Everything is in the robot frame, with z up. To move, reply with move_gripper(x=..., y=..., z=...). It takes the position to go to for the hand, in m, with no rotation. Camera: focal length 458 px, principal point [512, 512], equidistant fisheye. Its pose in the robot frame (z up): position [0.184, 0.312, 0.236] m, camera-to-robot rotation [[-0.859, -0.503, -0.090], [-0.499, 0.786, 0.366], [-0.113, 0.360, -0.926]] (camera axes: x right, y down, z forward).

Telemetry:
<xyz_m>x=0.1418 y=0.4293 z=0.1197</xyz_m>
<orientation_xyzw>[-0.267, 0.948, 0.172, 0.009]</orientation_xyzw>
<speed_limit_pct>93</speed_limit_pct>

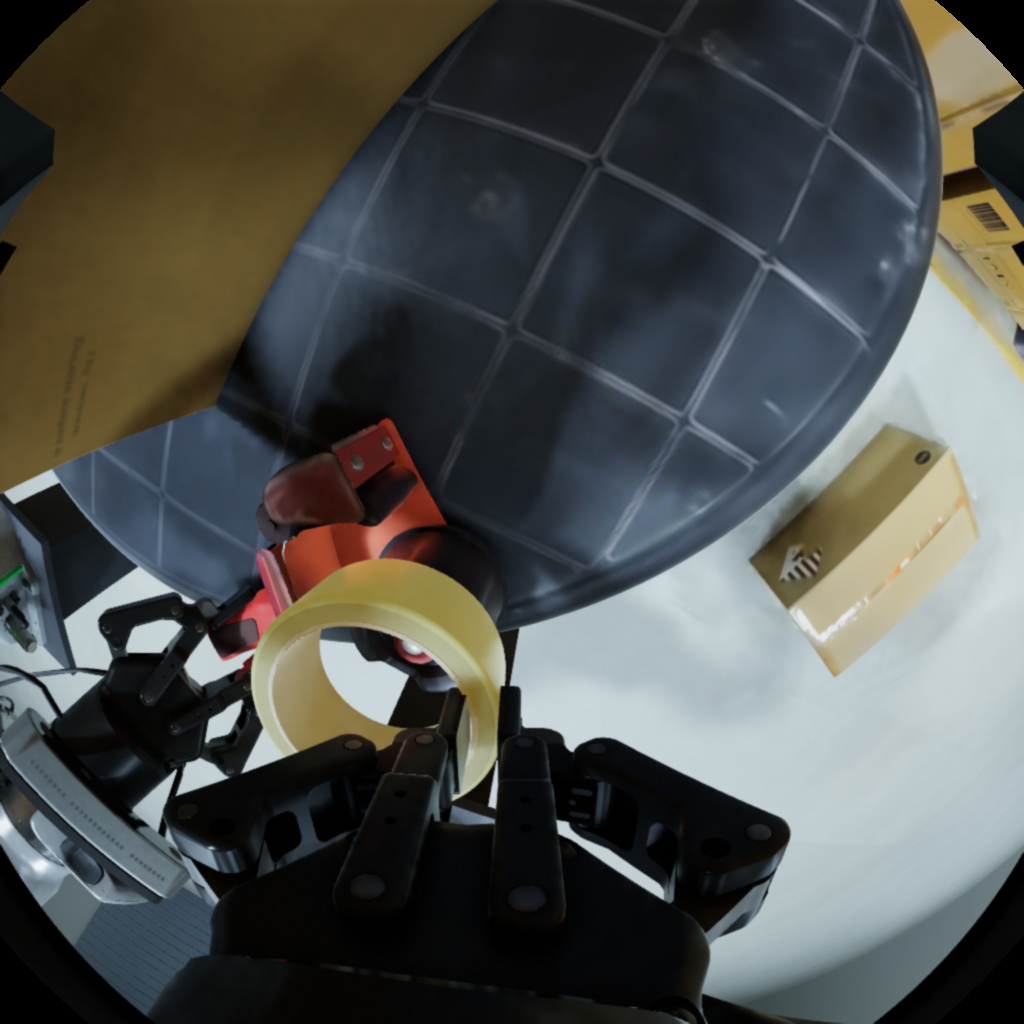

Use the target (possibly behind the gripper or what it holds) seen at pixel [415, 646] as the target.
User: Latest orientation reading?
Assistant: [-0.267, 0.948, 0.172, 0.009]
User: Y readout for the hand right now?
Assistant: 0.4293
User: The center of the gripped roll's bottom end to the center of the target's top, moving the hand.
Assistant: move_gripper(x=0.1371, y=0.4317, z=0.1025)
